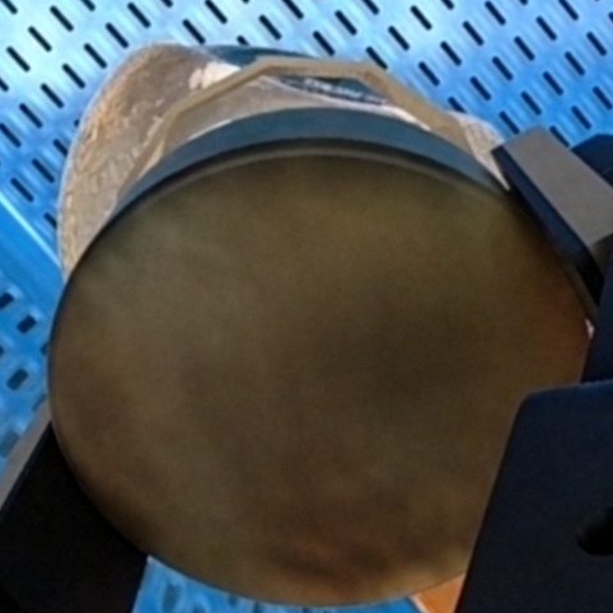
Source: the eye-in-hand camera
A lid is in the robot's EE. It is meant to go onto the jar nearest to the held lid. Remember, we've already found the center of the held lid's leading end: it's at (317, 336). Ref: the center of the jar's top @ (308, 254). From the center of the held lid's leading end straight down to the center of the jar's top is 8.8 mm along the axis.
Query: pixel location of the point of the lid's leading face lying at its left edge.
(84, 329)

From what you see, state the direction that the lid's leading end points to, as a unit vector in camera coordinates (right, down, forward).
[0.03, -0.38, 0.93]

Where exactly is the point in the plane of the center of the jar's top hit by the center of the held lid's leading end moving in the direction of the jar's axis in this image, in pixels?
(312, 321)

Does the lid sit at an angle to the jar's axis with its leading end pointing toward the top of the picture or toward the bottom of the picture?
up

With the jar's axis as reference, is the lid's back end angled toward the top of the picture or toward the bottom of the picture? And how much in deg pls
14.8° down

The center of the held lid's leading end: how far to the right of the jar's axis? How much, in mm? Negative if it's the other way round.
1

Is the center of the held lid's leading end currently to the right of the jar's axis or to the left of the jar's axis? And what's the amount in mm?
1 mm right

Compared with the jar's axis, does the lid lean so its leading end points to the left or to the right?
right

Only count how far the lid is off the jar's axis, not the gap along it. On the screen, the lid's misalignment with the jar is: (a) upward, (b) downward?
(b) downward

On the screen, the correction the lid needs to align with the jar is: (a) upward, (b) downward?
(a) upward
